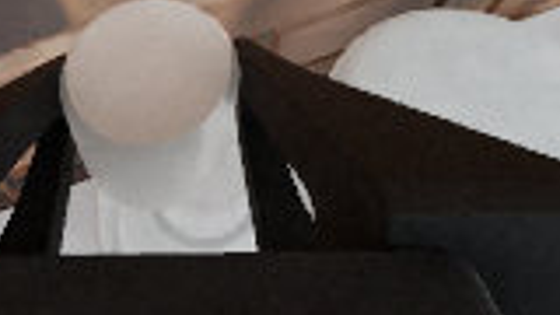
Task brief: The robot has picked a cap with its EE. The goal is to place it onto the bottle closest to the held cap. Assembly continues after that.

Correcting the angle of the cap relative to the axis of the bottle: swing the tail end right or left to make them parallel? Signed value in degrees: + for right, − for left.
-2

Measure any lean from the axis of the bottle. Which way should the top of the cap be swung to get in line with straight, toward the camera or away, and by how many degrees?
Toward the camera, 4°

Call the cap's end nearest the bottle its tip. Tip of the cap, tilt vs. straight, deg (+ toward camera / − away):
4°

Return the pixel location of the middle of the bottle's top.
[203, 155]

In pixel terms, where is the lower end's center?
[156, 130]

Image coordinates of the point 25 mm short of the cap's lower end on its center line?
[149, 76]

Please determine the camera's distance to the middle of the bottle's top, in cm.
14.6 cm

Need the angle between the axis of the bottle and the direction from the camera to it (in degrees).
18°

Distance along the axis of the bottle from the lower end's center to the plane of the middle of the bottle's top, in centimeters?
Unclear from this far: probably 1.30 to 2.80 cm. A closer look would settle it.

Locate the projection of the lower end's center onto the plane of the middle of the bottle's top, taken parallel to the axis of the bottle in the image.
[161, 157]

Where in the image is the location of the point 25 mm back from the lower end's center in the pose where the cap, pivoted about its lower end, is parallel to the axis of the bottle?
[145, 85]

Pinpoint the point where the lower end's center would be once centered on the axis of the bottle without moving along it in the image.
[202, 128]
